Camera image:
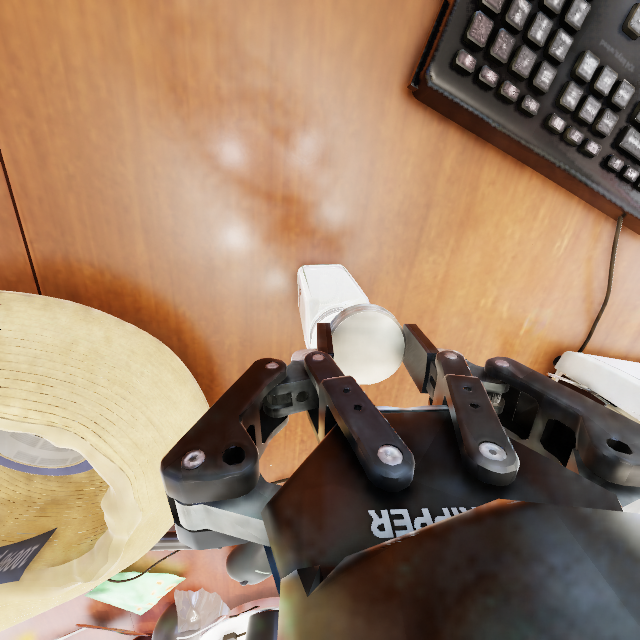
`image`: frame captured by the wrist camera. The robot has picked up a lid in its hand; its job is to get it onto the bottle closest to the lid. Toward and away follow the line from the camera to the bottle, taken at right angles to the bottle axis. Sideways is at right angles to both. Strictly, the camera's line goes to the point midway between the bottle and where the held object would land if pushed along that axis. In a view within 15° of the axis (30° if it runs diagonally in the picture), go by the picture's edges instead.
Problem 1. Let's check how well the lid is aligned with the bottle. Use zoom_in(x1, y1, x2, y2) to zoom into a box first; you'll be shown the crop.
zoom_in(300, 240, 460, 400)
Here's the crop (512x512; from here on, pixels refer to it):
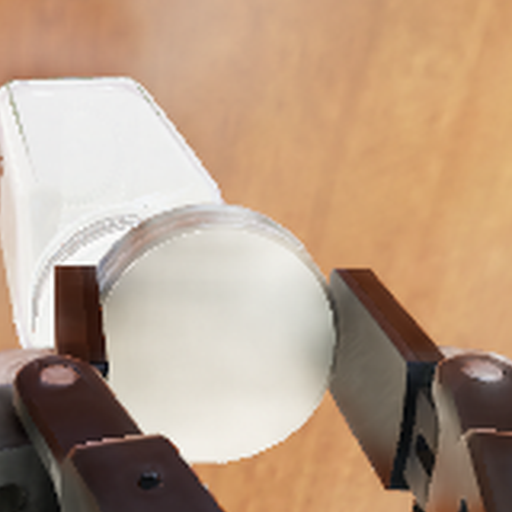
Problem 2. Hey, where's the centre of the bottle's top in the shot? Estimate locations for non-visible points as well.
(145, 334)
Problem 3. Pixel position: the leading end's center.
(202, 325)
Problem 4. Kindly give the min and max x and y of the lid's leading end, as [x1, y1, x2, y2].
[77, 202, 326, 439]
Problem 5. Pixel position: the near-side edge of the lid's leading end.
(151, 214)
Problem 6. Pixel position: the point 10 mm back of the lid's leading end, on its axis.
(213, 343)
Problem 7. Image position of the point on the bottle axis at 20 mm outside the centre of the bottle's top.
(170, 394)
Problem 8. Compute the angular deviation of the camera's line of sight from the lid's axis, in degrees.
21°
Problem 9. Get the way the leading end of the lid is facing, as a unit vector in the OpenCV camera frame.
[-0.04, -0.25, 0.97]
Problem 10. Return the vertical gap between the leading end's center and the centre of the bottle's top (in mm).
5.5 mm
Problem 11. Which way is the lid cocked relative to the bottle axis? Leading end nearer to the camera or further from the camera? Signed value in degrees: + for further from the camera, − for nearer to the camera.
12
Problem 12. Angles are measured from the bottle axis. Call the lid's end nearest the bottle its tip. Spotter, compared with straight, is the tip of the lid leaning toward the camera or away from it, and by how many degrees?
Away from the camera, 12°
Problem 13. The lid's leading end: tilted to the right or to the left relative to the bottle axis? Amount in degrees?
0°
